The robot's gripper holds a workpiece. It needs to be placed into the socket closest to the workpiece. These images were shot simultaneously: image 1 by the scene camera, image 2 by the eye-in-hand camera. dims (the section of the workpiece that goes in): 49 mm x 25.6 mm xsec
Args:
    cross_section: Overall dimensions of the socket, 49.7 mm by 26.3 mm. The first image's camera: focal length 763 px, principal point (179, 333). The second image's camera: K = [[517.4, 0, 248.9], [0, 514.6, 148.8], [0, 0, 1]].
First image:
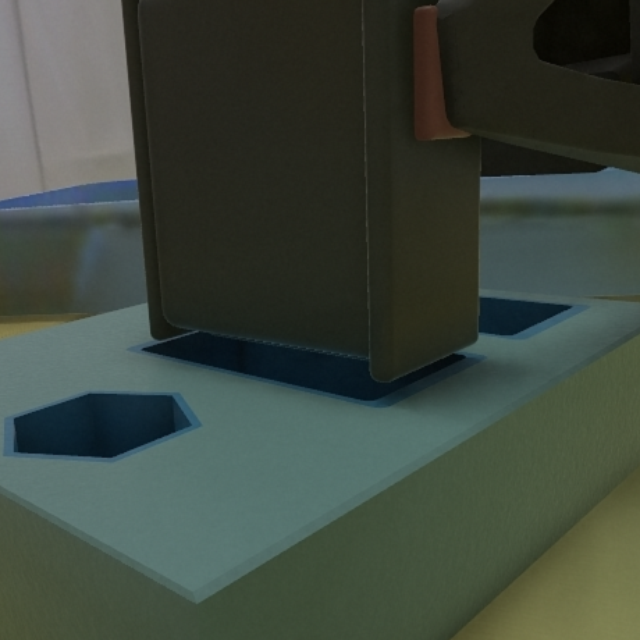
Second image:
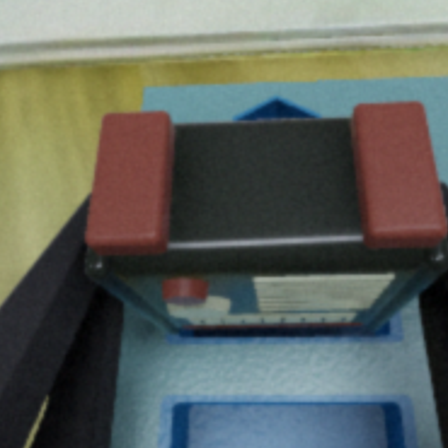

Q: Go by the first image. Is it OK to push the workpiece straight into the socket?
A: Not yet. Shift the workpiece 1.9 mm left and 1.7 mm farther from the camera. Then guide it straight in.

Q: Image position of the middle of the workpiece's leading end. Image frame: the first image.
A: (302, 348)

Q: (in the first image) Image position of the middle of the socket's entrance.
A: (291, 352)

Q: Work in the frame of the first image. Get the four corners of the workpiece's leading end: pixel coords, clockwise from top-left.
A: (150, 346), (245, 319), (478, 351), (387, 392)

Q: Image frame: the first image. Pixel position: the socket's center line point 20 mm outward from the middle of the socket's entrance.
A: (285, 233)

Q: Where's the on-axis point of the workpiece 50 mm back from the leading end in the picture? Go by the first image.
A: (288, 27)

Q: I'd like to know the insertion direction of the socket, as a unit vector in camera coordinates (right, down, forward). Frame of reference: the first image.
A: [0.08, 0.97, 0.24]

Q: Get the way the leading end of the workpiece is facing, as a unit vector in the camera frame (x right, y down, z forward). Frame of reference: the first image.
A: [0.08, 0.97, 0.23]

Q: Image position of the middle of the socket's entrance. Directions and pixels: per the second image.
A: (281, 280)

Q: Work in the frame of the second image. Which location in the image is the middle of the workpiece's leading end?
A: (270, 279)

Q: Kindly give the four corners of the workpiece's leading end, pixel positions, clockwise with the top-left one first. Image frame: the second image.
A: (175, 232), (365, 227), (377, 330), (169, 334)

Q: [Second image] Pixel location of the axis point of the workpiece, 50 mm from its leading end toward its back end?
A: (265, 205)

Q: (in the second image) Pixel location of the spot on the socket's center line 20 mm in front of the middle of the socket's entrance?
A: (280, 257)

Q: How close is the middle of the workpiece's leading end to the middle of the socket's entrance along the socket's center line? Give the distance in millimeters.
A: 1.1 mm

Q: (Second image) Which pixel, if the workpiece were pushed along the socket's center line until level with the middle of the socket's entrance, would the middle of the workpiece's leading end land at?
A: (271, 280)

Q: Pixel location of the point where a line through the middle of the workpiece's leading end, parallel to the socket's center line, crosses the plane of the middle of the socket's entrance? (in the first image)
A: (302, 355)
